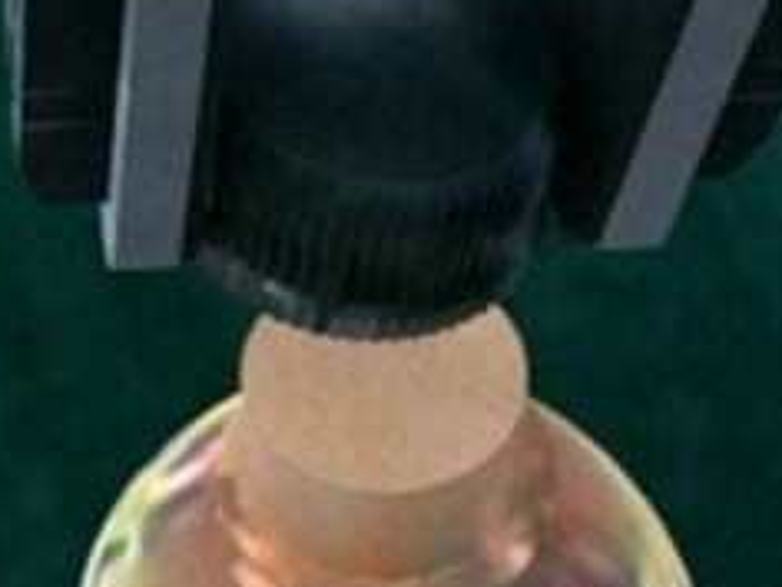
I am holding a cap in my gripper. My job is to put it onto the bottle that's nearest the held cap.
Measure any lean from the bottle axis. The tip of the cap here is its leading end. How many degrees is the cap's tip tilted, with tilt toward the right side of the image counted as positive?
-7°
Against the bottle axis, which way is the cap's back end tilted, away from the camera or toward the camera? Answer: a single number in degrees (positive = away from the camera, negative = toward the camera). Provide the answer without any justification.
+2
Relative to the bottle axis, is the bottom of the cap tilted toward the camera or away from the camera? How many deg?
2° toward
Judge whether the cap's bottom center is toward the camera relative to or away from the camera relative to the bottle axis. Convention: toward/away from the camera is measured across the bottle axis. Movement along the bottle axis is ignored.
Toward
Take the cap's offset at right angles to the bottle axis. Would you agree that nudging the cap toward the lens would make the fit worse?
Yes
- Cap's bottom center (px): (357, 193)
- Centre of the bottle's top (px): (382, 372)
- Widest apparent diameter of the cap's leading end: 379 px
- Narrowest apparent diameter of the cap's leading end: 285 px
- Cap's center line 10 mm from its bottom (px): (373, 109)
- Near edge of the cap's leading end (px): (360, 343)
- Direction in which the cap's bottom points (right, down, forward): [-0.01, 0.61, 0.79]
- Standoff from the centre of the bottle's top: 27.4 mm
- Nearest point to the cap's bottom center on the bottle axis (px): (381, 179)
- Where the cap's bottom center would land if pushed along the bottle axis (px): (361, 385)
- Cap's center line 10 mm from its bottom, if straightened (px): (356, 113)
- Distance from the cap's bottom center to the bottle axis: 2.3 mm
